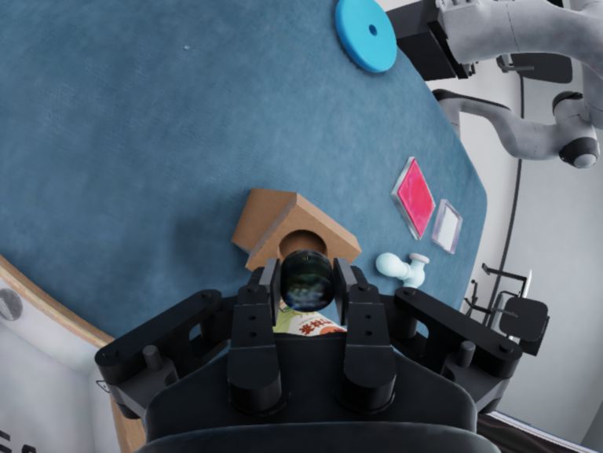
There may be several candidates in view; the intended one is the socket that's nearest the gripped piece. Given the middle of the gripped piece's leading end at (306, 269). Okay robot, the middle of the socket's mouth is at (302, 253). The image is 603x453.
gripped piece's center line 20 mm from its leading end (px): (308, 294)
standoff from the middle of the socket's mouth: 27 mm
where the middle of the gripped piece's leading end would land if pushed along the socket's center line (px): (305, 248)

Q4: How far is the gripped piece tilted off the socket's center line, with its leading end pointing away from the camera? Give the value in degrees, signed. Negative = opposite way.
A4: -12

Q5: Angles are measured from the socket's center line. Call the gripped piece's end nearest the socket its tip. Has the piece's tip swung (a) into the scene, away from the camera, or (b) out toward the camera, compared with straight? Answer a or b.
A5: b

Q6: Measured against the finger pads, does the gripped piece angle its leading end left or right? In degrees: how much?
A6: left, 2 degrees
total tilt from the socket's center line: 12 degrees
